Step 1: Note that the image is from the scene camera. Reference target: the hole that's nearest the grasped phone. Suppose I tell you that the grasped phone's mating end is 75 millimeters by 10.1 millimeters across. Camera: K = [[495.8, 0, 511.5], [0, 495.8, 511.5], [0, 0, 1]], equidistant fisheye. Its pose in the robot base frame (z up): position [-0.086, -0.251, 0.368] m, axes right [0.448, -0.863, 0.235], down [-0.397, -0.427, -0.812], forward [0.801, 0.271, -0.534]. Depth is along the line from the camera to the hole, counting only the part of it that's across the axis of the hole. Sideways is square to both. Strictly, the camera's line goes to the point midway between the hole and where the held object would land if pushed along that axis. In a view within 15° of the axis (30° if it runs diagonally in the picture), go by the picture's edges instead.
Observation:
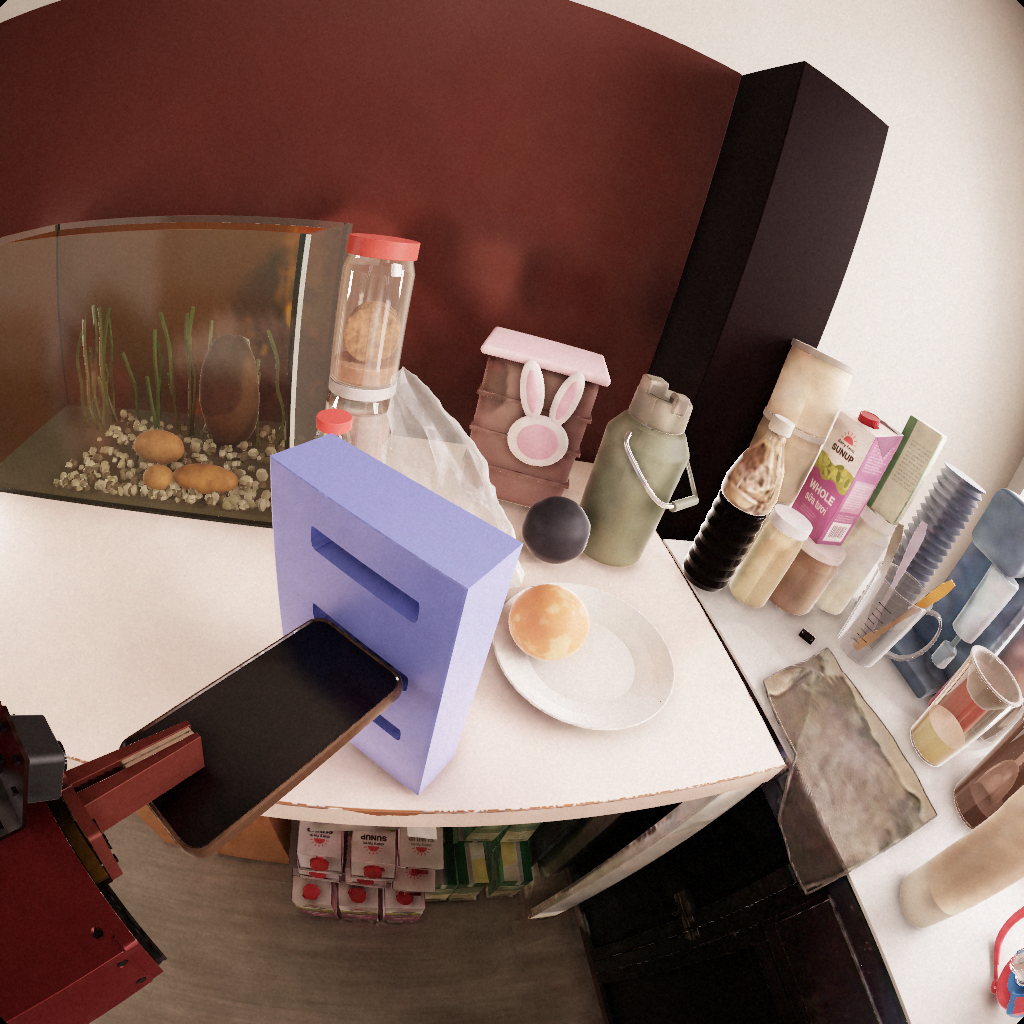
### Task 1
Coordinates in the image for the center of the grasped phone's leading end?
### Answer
(362, 649)

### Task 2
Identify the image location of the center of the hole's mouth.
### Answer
(356, 646)

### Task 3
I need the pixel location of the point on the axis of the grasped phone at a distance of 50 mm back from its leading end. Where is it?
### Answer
(300, 695)

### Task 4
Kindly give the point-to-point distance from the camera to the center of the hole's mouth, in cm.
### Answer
30.7 cm

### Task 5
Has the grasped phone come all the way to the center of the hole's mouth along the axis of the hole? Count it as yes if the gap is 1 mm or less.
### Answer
Yes

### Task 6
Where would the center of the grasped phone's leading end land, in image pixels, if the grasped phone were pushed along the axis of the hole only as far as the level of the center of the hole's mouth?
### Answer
(363, 649)

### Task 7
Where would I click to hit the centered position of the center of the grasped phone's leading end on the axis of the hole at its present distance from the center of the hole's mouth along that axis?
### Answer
(356, 647)

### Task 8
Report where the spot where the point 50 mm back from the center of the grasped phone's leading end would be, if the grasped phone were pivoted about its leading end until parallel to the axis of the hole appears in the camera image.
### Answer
(300, 696)

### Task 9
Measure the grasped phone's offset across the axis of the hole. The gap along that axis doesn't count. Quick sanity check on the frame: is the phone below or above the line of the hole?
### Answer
Below

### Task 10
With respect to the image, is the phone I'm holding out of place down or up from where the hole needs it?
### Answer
down

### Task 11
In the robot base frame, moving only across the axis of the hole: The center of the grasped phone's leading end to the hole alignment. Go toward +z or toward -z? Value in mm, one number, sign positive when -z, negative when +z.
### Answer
2.4

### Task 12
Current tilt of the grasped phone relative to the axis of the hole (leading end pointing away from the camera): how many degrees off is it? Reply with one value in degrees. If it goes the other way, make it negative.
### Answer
1.0

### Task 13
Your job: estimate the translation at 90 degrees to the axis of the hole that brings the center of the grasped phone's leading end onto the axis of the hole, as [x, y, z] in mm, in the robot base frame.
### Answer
[0.4, 5.0, -2.4]

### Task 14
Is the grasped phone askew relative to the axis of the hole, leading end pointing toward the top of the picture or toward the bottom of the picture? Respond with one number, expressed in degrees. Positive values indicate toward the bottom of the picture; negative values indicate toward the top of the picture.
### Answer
0.6

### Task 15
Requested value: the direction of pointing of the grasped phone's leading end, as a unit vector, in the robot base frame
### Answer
[1.00, -0.07, -0.02]

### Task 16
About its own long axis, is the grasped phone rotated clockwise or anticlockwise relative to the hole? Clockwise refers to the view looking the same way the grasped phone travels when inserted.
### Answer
Anticlockwise

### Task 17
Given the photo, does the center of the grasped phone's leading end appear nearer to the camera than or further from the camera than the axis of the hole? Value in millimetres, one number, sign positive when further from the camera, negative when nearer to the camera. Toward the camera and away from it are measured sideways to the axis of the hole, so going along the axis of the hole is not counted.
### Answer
-4.6

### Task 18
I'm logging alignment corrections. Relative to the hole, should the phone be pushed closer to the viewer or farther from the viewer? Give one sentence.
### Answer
It should be pushed farther from the viewer.

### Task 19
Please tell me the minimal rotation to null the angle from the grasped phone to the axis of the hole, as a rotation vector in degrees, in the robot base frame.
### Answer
[0, -1, 0]
